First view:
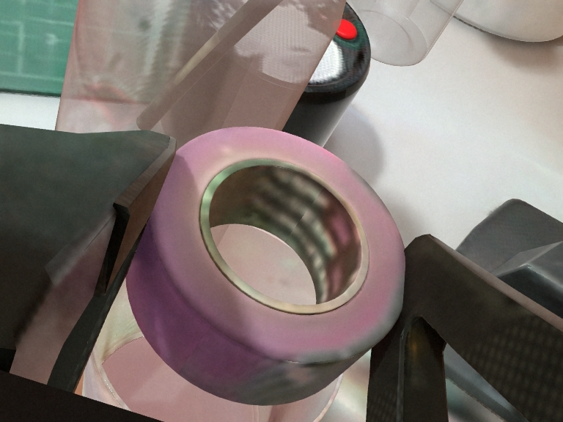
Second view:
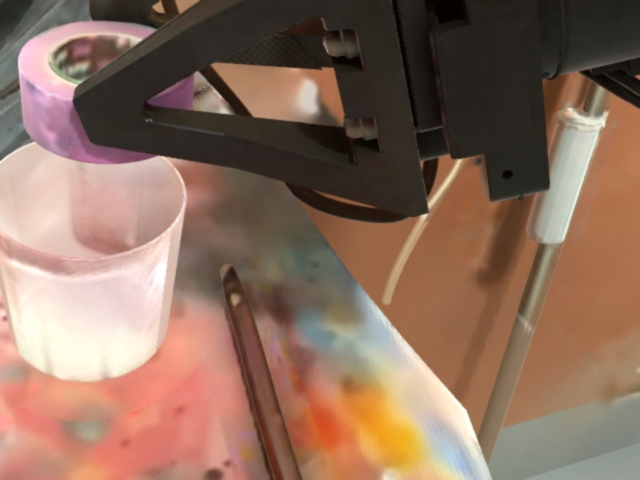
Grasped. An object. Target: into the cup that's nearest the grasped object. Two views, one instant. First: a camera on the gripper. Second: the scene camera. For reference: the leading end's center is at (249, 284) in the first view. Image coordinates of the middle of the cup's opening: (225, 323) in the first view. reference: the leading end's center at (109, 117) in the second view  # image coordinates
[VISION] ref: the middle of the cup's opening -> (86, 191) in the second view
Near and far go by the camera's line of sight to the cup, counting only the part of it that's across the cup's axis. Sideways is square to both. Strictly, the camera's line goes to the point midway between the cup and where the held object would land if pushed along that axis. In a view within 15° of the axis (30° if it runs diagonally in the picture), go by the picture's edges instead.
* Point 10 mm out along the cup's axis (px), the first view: (239, 301)
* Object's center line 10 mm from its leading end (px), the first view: (271, 254)
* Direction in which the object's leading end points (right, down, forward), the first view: [-0.38, 0.57, 0.73]
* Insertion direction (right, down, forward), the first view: [-0.33, 0.57, 0.75]
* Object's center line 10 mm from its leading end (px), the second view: (108, 83)
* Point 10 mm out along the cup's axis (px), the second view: (85, 163)
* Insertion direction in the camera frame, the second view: [-0.14, 0.74, 0.66]
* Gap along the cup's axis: 26.5 mm
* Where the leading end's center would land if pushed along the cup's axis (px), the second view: (109, 197)
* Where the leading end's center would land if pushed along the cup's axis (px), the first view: (210, 348)
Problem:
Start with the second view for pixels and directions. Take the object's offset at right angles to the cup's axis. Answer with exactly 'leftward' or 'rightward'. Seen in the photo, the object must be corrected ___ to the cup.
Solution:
leftward
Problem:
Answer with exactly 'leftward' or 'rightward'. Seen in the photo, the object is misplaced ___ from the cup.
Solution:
rightward
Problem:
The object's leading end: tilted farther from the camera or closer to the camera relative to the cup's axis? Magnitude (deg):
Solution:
3.1° closer
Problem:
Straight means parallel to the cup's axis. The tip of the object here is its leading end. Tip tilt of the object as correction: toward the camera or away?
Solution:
As correction, the tip should be tilted 3.1° away from the camera.
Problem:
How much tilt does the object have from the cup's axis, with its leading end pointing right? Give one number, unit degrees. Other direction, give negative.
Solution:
0.7
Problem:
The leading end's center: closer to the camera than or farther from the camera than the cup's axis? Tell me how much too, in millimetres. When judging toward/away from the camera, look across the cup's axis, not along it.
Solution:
2.3 mm closer
